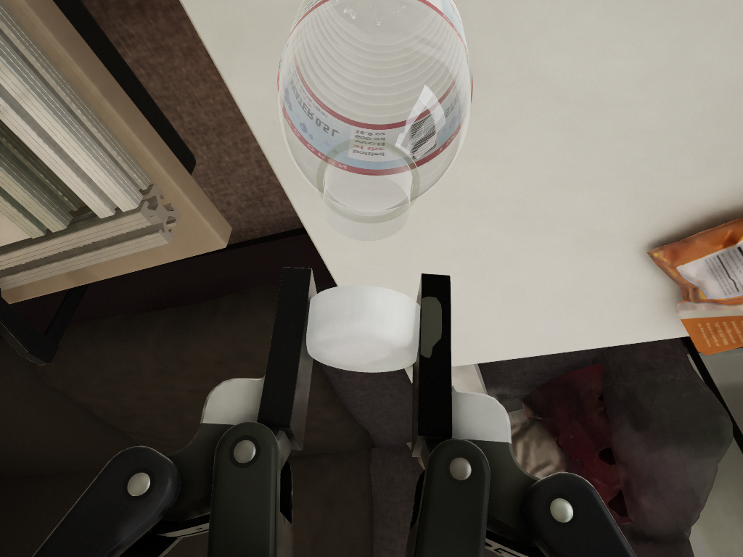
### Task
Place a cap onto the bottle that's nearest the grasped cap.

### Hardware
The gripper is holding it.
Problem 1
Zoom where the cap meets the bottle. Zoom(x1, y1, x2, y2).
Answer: zoom(200, 60, 530, 390)
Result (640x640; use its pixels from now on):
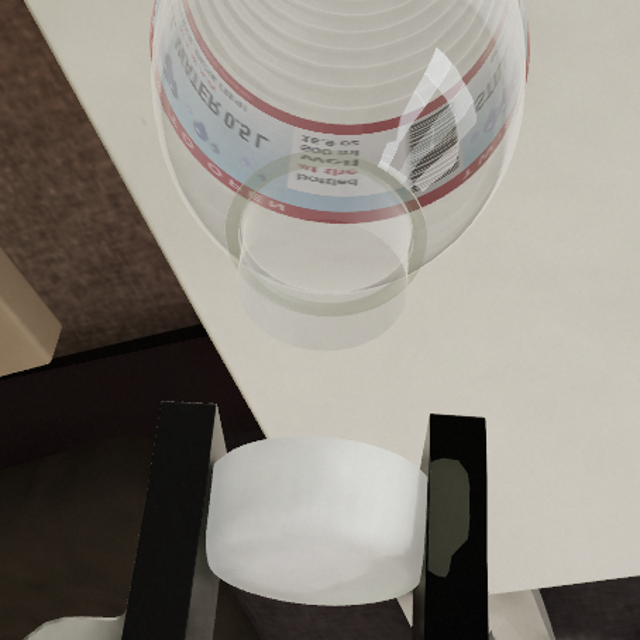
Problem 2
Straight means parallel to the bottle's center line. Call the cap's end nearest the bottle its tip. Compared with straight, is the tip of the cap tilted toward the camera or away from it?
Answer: The tip is tilted 14° toward the camera.
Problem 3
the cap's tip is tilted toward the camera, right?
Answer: yes
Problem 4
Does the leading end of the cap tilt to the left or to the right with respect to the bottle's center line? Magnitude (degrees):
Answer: 1° right
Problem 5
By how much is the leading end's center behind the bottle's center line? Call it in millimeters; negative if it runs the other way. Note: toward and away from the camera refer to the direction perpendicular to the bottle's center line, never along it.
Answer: 14.0
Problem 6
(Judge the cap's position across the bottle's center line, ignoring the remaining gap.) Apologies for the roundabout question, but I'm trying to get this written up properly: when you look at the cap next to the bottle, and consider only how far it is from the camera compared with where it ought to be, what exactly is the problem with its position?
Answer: It's too far from the camera
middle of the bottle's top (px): [322, 289]
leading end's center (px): [321, 486]
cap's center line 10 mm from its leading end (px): [315, 560]
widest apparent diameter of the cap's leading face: 225 px
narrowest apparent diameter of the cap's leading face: 93 px
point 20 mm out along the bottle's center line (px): [313, 400]
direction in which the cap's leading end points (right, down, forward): [0.07, -0.88, 0.47]
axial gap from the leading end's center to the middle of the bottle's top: 21.6 mm
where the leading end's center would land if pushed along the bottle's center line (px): [329, 366]
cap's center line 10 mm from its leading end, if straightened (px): [317, 551]
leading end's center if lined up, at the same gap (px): [312, 410]
